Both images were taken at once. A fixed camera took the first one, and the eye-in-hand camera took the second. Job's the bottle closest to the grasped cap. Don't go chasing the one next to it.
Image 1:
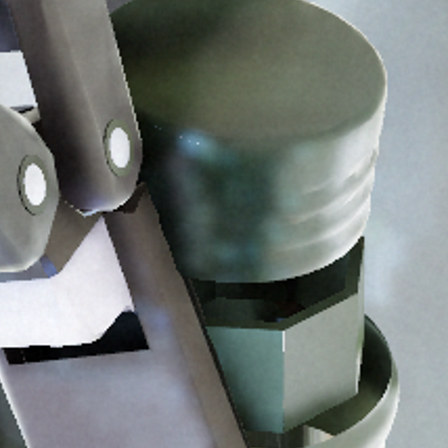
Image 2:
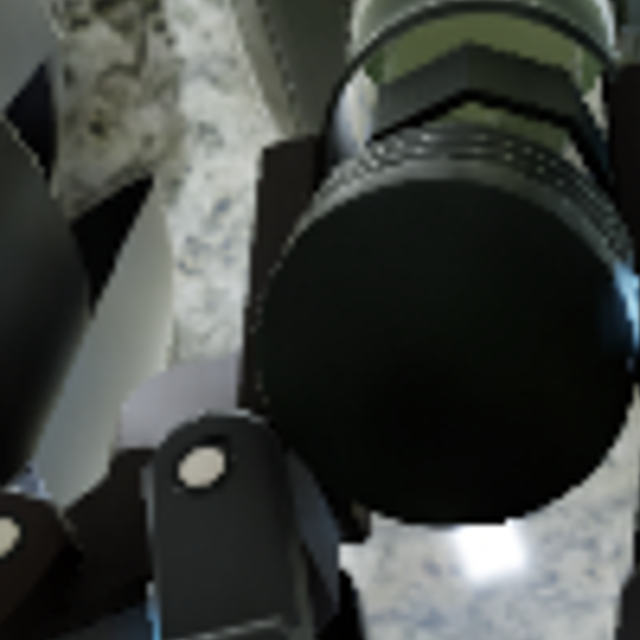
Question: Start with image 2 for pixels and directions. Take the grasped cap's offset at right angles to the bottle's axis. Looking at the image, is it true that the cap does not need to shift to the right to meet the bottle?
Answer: No
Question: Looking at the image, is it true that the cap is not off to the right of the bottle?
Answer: Yes
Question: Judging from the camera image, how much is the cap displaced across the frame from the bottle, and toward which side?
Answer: 1.7 mm toward the left
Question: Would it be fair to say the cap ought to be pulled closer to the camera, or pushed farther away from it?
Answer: pulled
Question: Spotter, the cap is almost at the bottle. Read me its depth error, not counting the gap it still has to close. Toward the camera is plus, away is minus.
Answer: -4.4 mm
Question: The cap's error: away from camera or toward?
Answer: Away from the camera.
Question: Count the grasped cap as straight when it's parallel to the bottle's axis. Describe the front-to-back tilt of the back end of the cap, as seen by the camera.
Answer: Leaning toward the camera
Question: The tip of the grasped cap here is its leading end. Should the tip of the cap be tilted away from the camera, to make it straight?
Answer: No
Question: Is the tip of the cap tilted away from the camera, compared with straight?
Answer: Yes
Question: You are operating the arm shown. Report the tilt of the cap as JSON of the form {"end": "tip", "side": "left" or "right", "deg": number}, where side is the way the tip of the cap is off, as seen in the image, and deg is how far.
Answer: {"end": "tip", "side": "right", "deg": 5}
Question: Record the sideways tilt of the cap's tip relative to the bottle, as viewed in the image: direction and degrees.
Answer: Right, 5°
